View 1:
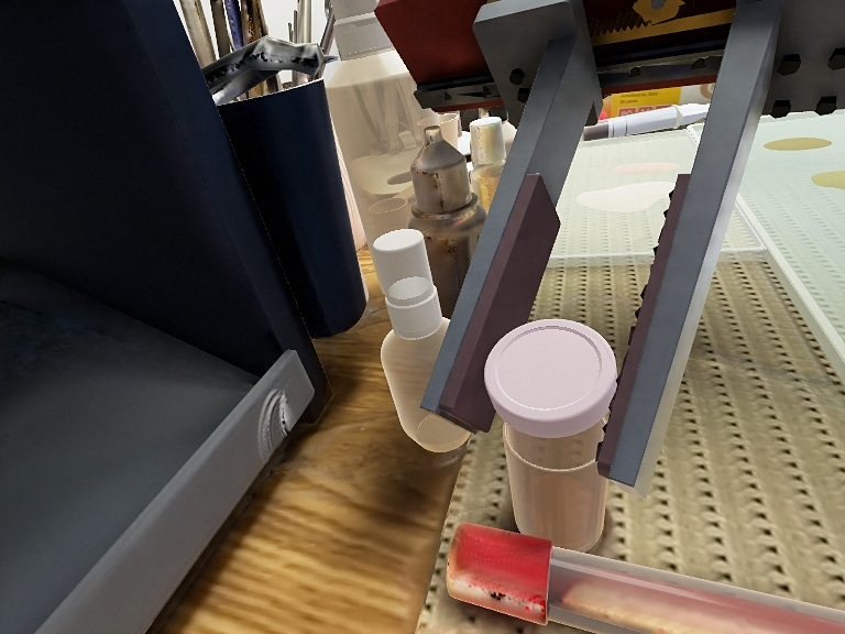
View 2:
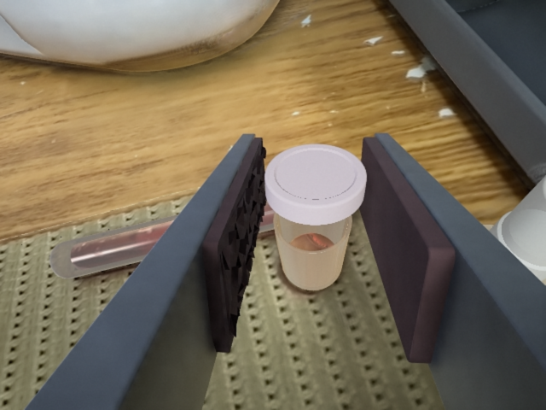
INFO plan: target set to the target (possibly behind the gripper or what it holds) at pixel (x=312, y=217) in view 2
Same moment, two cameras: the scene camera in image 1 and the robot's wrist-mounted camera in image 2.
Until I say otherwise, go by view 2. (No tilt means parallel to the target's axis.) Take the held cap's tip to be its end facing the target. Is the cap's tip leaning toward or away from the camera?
It's leaning toward the camera.
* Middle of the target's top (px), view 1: (554, 429)
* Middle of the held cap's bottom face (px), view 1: (550, 382)
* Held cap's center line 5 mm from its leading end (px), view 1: (547, 367)
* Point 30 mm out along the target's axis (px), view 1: (549, 308)
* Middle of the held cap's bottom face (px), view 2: (314, 190)
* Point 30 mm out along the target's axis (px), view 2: (314, 142)
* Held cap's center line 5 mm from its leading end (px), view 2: (314, 173)
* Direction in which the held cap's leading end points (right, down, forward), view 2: [0.06, 0.72, 0.69]
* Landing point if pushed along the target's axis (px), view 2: (313, 217)
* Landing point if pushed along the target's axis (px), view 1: (553, 429)
